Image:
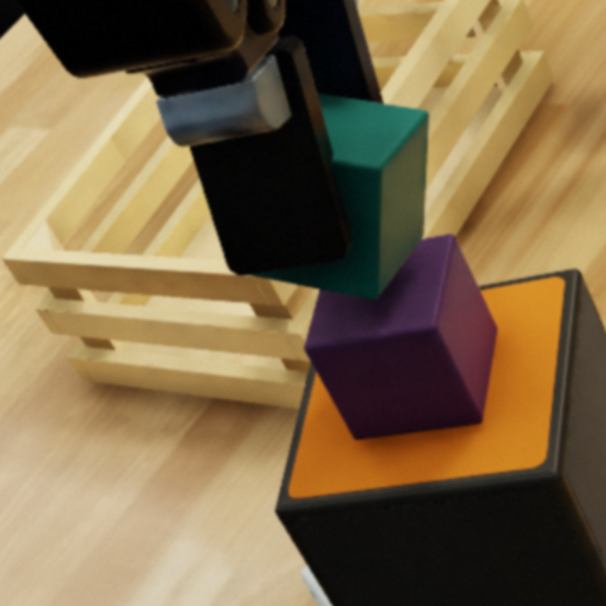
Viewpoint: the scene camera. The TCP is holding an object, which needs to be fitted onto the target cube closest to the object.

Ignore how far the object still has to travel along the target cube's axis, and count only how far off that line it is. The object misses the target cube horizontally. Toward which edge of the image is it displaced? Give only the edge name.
left
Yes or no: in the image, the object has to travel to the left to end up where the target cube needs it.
No
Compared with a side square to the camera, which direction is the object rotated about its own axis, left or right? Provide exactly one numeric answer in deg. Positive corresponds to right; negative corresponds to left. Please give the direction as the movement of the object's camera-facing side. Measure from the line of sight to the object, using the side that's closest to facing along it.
-21
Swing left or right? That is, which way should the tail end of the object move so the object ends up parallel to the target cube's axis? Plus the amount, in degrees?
left, 24 deg
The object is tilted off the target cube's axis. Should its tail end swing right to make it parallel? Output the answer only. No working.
no
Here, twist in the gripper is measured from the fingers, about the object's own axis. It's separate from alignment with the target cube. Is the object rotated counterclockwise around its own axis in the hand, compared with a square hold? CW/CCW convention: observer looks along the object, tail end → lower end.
no
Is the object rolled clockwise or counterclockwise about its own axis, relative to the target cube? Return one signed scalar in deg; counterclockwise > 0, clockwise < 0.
-8
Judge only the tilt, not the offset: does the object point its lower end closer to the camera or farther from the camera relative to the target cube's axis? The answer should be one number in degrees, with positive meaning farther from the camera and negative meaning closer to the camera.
-4
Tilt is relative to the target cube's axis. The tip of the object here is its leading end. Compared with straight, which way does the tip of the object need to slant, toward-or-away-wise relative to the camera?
Away from the camera
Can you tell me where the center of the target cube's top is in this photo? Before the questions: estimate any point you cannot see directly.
(378, 289)
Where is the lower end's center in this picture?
(333, 256)
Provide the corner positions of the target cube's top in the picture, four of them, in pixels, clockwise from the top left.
(326, 254), (455, 230), (435, 327), (300, 349)
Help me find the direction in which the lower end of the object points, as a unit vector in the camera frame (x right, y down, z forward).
[0.06, 0.86, 0.50]
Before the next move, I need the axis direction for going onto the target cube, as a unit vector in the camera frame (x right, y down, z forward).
[0.45, 0.71, 0.54]
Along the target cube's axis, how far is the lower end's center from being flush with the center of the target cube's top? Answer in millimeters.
10.5 mm
